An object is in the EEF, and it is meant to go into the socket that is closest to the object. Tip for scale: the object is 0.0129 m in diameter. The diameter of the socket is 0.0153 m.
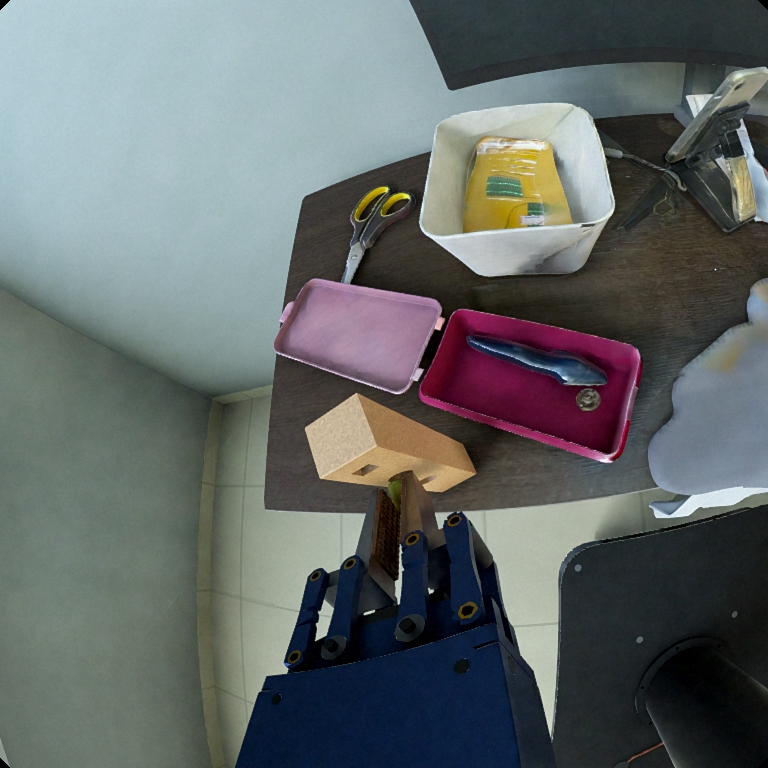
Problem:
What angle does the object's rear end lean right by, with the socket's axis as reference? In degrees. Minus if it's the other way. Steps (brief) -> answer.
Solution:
Leading end at (397, 482)
10 mm back along its center line: (403, 497)
If it were straight, that would be at (404, 497)
The difference has a component of 0.2 px left
At about 1.78 px/mm, that's 0.2 / 1.78 = 0.1 mm
Its rear end leans asin(0.1 / 10) = 1° that way, so its leading end points right
Answer: -1
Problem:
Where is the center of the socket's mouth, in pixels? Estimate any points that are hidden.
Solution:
(400, 476)
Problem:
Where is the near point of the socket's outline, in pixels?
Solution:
(399, 472)
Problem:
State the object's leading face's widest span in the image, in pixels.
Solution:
22 px
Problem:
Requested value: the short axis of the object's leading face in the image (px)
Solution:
6 px
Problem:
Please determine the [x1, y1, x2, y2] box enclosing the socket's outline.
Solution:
[387, 470, 413, 482]
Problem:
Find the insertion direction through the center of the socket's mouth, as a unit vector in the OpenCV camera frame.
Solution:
[-0.35, -0.80, 0.49]
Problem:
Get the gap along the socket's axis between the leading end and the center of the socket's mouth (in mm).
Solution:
1.3 mm
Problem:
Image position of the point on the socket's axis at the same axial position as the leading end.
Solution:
(401, 478)
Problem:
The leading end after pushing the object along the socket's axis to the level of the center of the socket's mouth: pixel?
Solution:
(396, 479)
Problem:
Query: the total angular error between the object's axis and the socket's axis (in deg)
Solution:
1°
